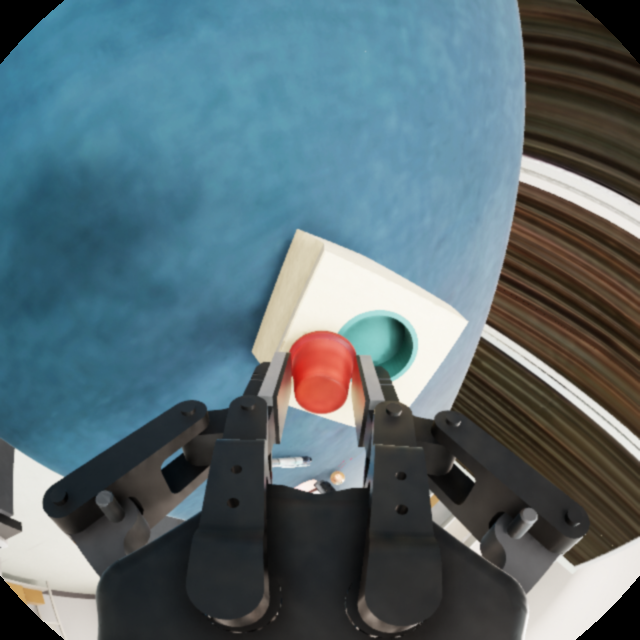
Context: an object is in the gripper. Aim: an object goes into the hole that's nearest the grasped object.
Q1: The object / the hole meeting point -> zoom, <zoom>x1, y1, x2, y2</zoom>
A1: <zoom>180, 230, 490, 540</zoom>
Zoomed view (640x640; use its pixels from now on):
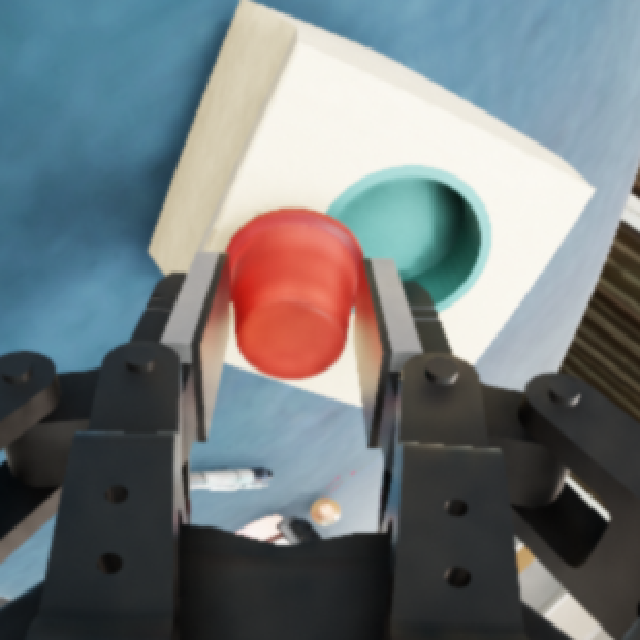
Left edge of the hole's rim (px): [326, 263]
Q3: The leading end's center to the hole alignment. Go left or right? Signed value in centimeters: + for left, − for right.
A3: -2.65
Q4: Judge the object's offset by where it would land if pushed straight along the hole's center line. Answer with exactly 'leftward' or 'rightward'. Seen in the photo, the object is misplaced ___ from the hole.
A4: leftward
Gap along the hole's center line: 0.18 cm
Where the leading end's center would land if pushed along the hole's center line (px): [294, 267]
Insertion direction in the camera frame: [0.01, -0.40, 0.92]
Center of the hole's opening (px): [404, 250]
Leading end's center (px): [294, 271]
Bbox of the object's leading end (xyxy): [222, 207, 365, 326]
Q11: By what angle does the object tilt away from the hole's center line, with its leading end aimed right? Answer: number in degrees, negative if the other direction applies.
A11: 1
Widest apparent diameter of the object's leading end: 143 px
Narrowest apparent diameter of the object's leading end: 119 px
